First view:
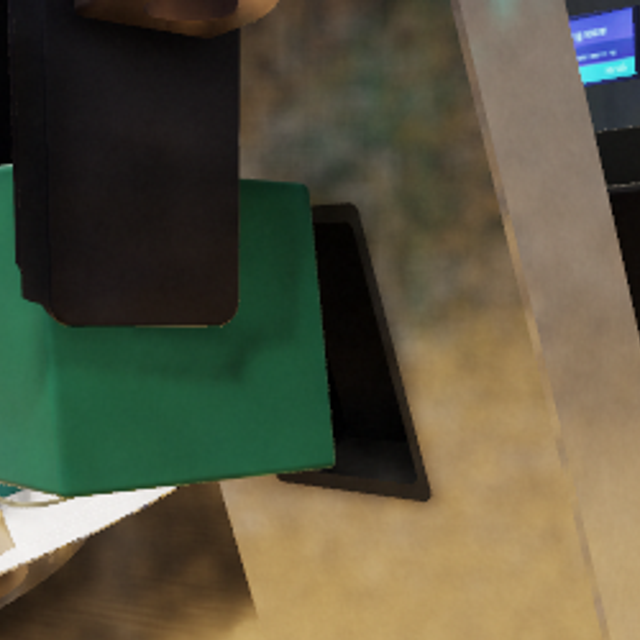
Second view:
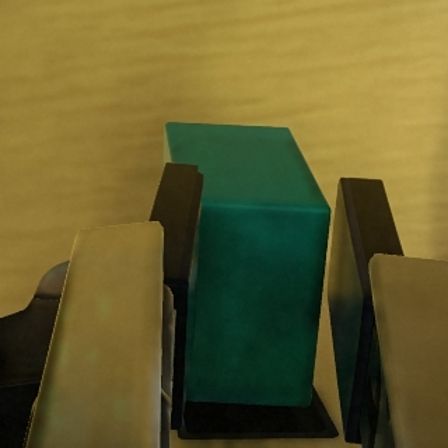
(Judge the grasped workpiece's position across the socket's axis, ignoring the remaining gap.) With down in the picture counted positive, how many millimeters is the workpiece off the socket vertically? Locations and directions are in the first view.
-5.3 mm
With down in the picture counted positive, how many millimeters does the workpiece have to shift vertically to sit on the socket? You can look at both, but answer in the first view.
5.3 mm
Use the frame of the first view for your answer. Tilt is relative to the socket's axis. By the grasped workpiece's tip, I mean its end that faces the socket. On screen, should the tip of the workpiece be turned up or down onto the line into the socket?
up
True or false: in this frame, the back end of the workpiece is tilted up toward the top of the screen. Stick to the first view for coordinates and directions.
True
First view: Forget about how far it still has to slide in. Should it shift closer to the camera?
No
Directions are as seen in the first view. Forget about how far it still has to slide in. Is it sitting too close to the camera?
Yes
